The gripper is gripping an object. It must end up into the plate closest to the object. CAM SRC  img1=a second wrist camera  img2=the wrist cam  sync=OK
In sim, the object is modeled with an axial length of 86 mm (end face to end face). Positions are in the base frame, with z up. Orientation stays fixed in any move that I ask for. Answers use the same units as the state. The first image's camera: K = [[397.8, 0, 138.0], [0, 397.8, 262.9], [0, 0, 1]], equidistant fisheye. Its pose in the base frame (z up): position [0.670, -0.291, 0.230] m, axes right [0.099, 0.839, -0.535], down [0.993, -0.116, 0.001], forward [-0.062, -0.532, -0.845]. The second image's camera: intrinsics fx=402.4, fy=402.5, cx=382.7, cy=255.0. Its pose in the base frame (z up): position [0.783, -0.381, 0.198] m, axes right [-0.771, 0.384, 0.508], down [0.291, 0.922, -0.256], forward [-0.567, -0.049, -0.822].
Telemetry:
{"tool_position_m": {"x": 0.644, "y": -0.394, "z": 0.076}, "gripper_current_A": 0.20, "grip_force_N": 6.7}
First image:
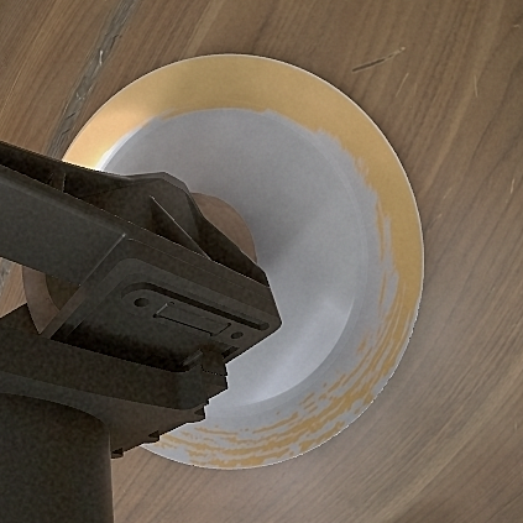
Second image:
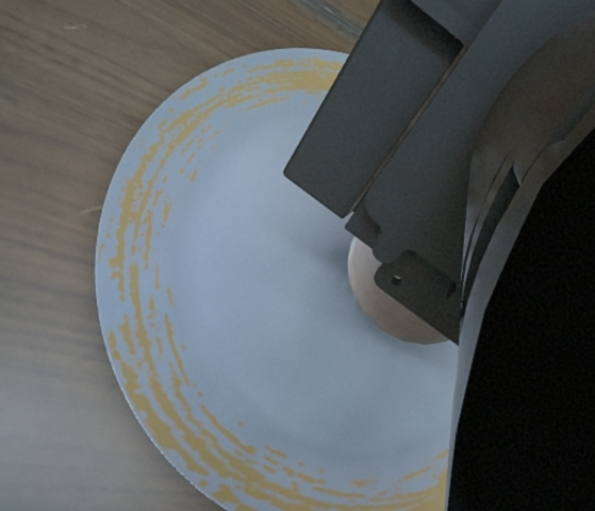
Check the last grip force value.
6.7 N
